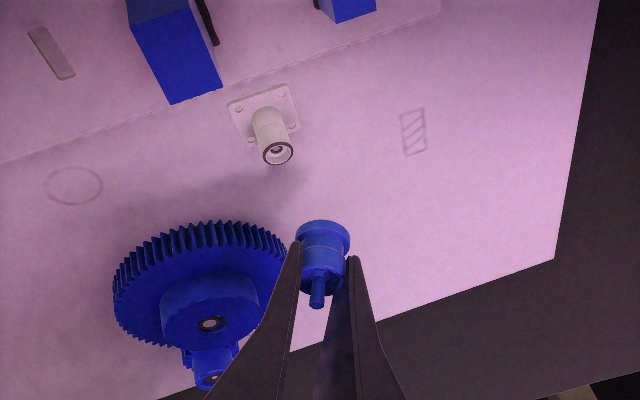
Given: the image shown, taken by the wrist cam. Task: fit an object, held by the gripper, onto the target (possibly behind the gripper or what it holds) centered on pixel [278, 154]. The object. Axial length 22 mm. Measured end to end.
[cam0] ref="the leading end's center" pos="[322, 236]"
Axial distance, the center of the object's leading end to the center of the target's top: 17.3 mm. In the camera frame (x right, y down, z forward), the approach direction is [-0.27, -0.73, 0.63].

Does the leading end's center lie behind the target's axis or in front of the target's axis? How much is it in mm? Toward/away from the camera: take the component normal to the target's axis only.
Behind, 17.3 mm
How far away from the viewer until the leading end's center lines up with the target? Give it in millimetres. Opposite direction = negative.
-17.3
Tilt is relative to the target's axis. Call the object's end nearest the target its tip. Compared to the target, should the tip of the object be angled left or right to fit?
Left.
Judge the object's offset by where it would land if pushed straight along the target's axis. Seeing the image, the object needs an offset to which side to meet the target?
The left
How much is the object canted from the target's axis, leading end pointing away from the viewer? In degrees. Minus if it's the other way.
7
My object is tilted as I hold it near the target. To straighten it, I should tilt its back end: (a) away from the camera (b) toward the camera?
a
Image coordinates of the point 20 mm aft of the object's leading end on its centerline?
[317, 298]
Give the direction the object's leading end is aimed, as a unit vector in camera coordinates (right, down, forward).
[0.07, -0.72, 0.69]
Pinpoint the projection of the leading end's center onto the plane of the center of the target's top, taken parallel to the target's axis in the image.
[306, 190]
